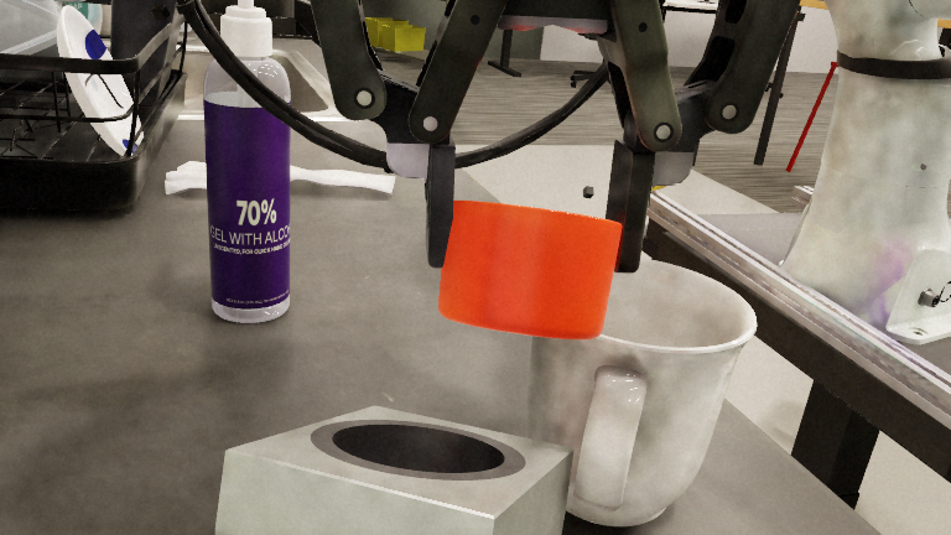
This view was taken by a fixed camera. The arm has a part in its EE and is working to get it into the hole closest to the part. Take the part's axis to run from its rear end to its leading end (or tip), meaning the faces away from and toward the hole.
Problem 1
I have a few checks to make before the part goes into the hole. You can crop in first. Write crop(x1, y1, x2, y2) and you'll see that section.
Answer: crop(180, 5, 710, 535)
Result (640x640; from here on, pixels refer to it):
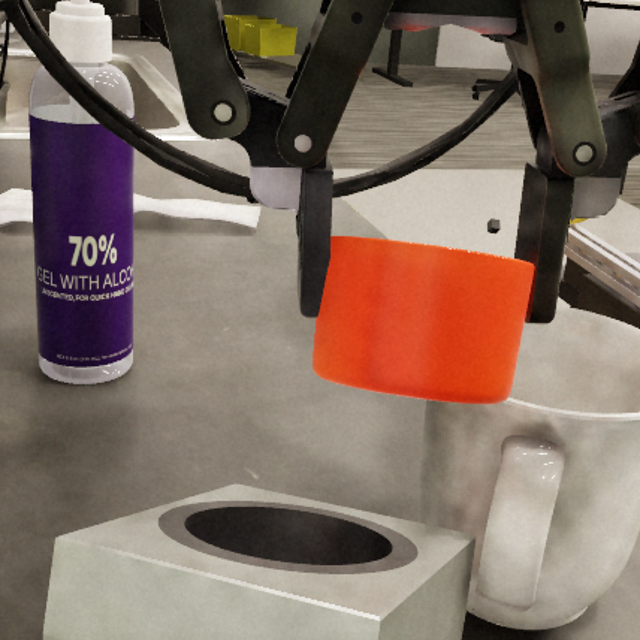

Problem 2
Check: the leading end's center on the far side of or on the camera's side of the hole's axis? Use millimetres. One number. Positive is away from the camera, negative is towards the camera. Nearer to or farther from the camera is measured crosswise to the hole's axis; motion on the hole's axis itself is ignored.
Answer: -13.4

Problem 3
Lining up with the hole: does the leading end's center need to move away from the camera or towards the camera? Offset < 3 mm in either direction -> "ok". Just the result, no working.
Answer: away

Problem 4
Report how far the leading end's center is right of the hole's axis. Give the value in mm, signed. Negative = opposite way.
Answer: 26.0

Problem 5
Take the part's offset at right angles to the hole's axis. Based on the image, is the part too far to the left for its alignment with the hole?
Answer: No

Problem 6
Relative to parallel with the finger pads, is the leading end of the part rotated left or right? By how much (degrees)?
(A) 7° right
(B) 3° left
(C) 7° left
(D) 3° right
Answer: C

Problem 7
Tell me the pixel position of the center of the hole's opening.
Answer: (289, 533)

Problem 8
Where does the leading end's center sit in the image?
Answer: (409, 389)

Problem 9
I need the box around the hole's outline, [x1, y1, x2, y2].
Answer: [184, 506, 392, 565]

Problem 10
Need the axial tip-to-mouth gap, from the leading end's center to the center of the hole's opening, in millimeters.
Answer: 43.9 mm

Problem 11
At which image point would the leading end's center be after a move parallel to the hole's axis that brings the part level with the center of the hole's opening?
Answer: (386, 559)

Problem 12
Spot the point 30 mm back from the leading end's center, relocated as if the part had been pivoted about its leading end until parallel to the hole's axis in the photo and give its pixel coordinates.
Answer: (425, 272)
